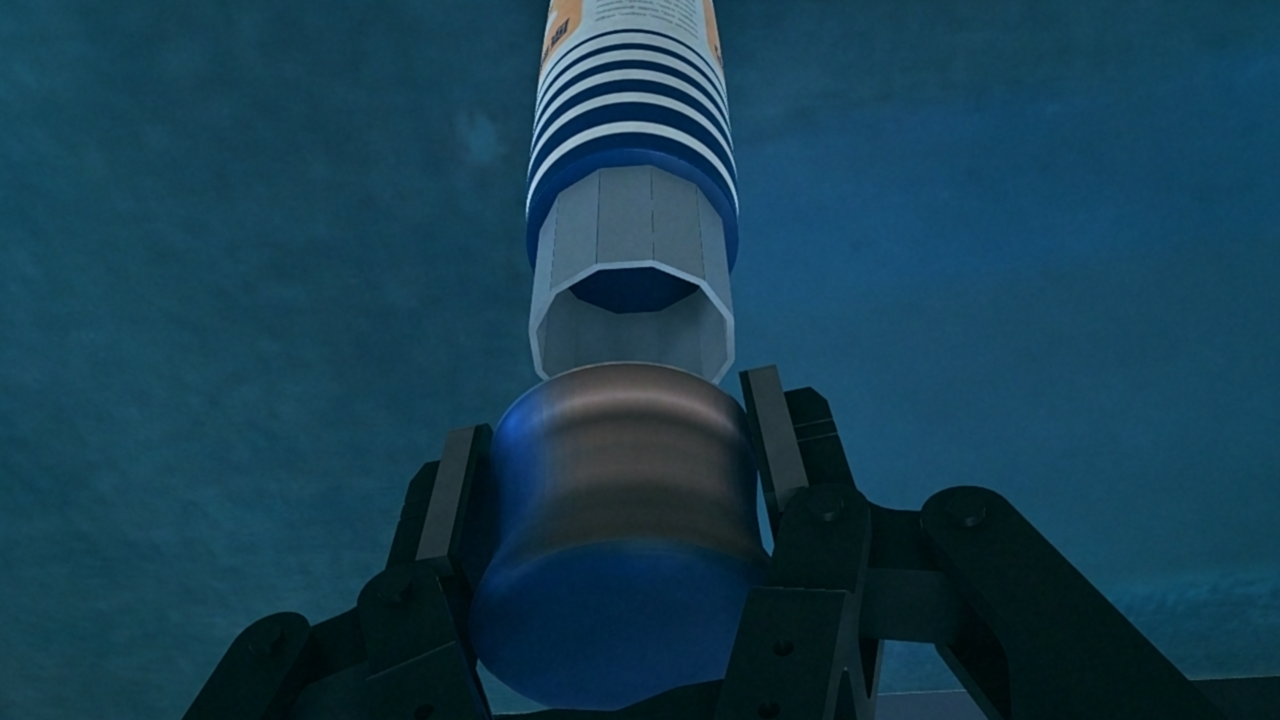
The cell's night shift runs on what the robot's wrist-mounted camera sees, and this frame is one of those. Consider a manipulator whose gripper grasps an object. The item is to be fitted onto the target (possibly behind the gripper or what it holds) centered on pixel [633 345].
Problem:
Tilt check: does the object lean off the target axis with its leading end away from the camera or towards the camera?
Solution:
towards

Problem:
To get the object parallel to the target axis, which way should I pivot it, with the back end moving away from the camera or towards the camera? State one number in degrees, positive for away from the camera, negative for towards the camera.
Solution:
-4

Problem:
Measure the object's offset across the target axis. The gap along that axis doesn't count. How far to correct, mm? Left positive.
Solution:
-1.7 mm

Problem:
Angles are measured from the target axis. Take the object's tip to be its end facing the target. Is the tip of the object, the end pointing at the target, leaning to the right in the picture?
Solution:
No

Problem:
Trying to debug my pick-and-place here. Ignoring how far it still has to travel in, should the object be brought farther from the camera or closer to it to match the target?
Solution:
Closer

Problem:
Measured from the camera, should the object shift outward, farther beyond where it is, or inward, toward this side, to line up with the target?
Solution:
Inward

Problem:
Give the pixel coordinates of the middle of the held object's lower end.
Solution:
(623, 456)

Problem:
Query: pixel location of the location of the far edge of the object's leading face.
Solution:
(623, 538)

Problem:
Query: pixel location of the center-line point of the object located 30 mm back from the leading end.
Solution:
(630, 600)

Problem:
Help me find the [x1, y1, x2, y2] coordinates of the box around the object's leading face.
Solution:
[490, 360, 755, 538]

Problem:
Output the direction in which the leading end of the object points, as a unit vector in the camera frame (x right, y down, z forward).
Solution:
[-0.04, -0.69, 0.72]

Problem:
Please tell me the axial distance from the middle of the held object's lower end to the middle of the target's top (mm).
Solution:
27.7 mm

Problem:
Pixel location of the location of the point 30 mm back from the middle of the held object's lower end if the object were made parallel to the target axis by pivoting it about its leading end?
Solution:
(623, 592)

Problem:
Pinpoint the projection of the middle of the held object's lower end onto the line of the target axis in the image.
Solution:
(633, 444)
